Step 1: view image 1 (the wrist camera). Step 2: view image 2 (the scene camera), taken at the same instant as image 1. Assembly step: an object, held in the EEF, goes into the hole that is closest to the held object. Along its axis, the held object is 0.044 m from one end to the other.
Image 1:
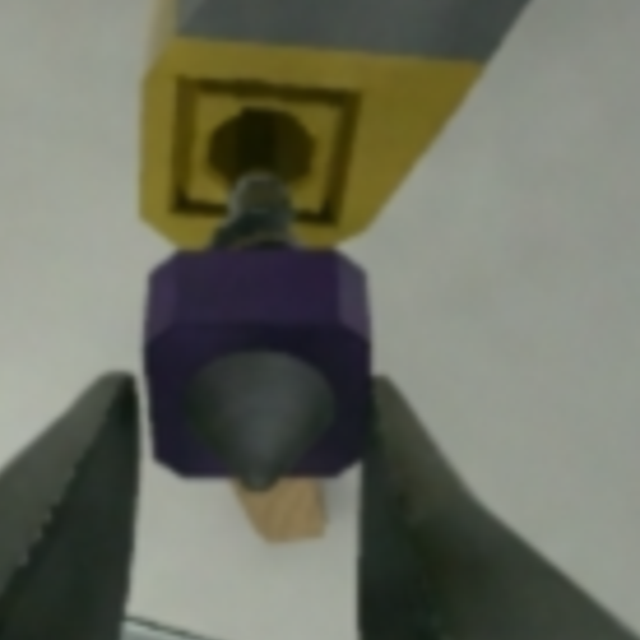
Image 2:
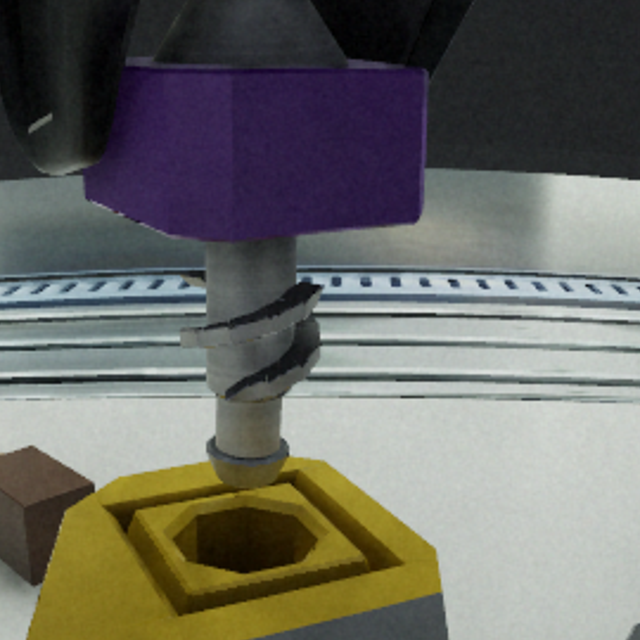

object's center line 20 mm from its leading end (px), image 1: (258, 306)
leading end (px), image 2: (246, 476)
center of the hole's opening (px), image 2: (245, 531)
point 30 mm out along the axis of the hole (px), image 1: (263, 349)
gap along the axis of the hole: 5.1 mm
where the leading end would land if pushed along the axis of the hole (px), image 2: (247, 529)
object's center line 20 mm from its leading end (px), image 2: (251, 245)

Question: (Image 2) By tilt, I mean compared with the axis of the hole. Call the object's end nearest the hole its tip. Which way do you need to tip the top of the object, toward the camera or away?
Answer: away

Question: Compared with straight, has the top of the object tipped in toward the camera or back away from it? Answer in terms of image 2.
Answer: It has tipped 3 degrees in toward the camera.

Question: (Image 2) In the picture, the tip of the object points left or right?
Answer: left
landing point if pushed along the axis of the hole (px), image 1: (258, 157)
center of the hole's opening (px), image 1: (261, 155)
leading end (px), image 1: (259, 186)
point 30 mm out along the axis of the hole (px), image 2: (237, 180)

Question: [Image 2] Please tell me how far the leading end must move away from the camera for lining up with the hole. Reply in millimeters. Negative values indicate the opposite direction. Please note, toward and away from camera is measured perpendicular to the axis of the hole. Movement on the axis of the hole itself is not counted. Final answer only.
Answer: -0.4
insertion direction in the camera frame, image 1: [-0.04, -0.72, 0.69]
